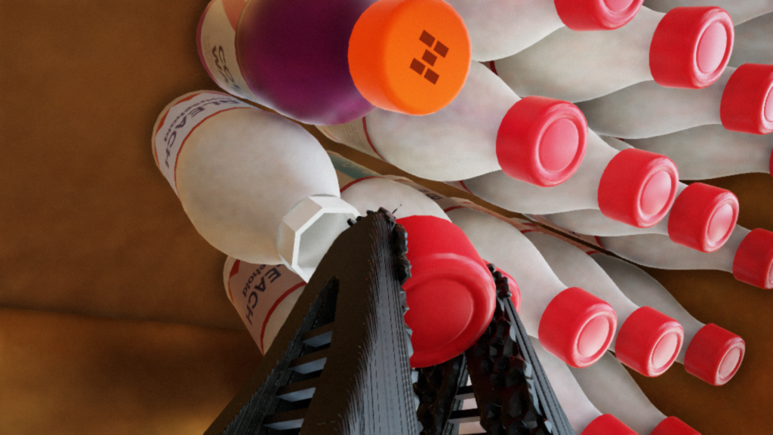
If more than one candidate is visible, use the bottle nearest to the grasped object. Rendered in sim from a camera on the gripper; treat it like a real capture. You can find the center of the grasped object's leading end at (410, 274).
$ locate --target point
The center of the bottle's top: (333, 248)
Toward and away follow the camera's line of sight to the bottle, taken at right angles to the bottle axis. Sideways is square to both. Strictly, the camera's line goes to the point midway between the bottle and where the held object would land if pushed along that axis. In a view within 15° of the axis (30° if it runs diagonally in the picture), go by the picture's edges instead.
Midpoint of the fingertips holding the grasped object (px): (422, 249)
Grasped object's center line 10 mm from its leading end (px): (424, 303)
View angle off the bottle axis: 32°
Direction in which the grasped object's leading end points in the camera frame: [-0.24, -0.49, 0.84]
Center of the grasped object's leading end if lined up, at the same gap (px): (392, 297)
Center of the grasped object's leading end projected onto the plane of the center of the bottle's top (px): (348, 229)
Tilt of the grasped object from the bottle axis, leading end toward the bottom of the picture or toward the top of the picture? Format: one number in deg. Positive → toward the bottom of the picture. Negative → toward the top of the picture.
-18
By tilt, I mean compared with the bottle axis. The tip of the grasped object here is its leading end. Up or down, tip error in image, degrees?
Up 18°
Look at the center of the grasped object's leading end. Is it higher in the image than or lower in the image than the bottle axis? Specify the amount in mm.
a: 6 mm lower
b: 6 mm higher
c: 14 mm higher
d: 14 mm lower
b
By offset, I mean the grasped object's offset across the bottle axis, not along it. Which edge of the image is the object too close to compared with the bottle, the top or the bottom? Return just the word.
top
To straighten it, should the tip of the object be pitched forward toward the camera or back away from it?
The tip should be pitched forward toward the camera.
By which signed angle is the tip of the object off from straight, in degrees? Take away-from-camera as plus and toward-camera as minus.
+3°
